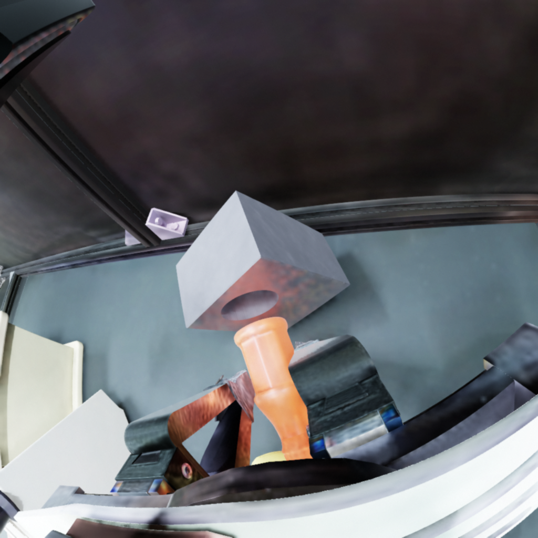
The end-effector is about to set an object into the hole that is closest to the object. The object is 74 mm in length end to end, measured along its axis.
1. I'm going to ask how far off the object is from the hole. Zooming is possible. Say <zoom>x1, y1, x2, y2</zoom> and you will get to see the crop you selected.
<zoom>130, 228, 440, 538</zoom>
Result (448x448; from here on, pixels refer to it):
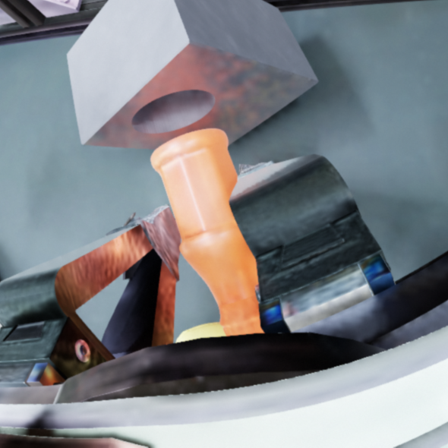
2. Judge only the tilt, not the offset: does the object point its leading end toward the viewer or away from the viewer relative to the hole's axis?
toward
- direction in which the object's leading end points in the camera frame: [-0.33, -0.82, 0.47]
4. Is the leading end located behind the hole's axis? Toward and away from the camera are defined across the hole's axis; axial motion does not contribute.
yes
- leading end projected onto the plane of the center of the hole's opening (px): (180, 123)
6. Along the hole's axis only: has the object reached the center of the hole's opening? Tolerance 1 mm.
no
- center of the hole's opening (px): (173, 113)
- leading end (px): (187, 144)
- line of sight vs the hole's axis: 64°
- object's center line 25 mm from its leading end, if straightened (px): (208, 205)
